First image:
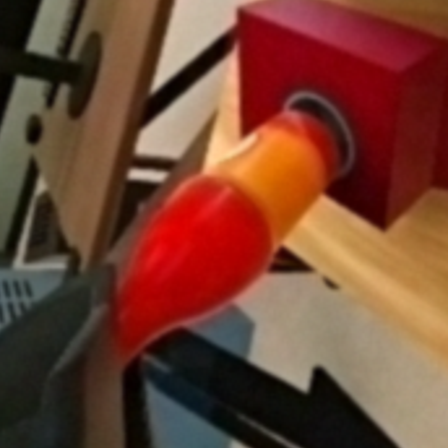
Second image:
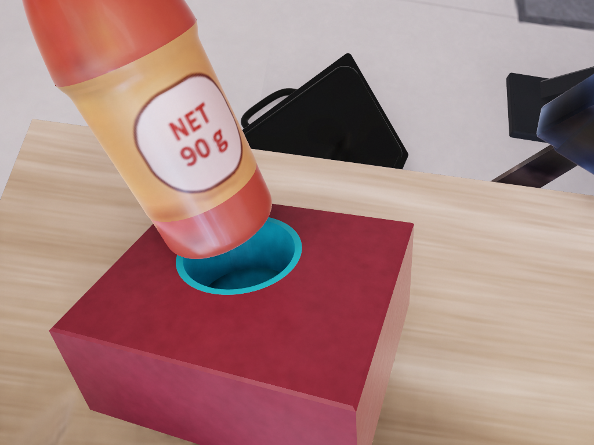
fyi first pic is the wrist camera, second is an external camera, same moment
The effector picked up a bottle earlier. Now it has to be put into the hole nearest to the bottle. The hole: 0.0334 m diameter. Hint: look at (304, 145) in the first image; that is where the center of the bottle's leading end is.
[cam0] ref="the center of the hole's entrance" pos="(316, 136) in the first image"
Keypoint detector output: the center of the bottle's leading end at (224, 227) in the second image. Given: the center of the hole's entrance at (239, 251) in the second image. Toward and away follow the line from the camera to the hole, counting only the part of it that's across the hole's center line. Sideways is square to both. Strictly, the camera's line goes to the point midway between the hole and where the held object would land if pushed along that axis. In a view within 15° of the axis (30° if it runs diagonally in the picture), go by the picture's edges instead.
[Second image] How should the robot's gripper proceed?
Swing the bottle's rear end 15 deg right and 4 deg toward the camera, pivoting on its leading end. Move the bottle 2.9 mm right. Then slide it straight in.
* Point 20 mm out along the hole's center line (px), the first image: (280, 158)
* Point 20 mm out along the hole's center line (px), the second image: (228, 194)
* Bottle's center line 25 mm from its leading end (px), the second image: (183, 153)
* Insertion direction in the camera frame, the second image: [0.08, 0.81, 0.58]
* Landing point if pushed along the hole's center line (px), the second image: (229, 253)
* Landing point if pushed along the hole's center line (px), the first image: (320, 135)
